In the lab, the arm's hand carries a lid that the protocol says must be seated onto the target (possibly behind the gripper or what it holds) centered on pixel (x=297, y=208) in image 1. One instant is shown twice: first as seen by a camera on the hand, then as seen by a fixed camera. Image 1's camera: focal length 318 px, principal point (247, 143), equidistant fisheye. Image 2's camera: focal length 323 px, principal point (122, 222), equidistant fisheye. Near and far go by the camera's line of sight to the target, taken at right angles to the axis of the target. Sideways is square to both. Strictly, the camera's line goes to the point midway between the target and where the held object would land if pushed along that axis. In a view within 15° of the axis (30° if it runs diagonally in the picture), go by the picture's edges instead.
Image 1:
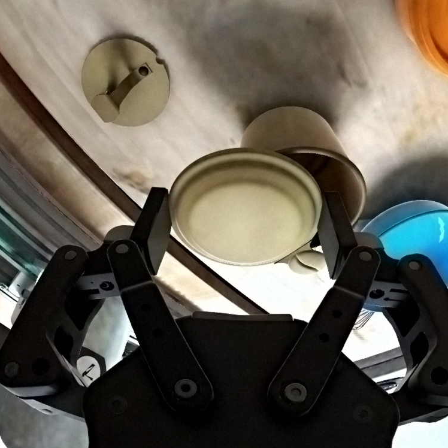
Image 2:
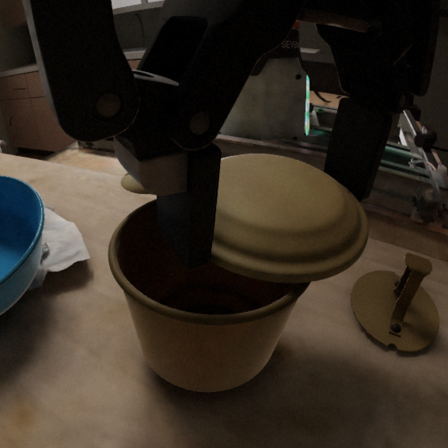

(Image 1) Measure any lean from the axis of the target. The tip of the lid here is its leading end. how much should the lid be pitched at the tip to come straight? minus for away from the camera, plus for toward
+4°

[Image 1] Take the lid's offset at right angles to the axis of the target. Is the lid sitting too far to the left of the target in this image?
Yes

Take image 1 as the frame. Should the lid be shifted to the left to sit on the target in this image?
No
